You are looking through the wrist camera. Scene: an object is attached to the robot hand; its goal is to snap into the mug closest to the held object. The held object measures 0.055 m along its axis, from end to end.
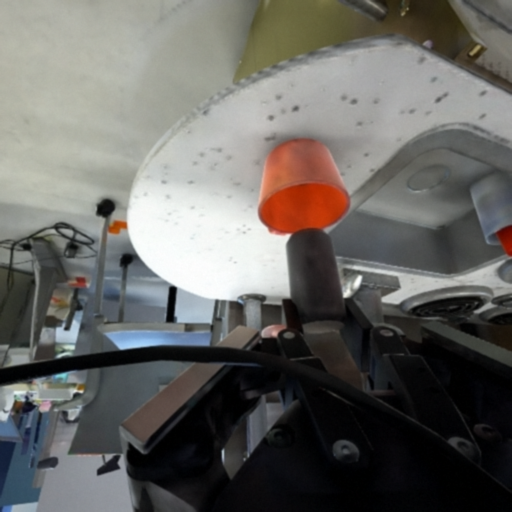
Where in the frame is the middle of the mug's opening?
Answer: x=303, y=211
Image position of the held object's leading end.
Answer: x=307, y=239
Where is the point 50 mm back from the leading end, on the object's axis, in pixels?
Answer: x=319, y=318
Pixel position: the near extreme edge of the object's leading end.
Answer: x=306, y=227
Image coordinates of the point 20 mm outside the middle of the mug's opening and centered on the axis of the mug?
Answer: x=306, y=239
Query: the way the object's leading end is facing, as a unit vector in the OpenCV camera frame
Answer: [-0.03, -0.87, 0.50]
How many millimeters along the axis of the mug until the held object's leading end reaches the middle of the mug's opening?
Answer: 18 mm
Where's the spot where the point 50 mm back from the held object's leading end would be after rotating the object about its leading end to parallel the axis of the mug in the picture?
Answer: x=317, y=320
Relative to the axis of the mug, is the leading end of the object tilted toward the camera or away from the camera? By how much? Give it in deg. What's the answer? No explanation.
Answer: Away, 3.2 deg
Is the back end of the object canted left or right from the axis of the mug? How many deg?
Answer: Right, 1.0 deg
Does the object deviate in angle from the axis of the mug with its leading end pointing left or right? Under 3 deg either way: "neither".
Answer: neither
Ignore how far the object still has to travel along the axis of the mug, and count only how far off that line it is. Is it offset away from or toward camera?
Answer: Away
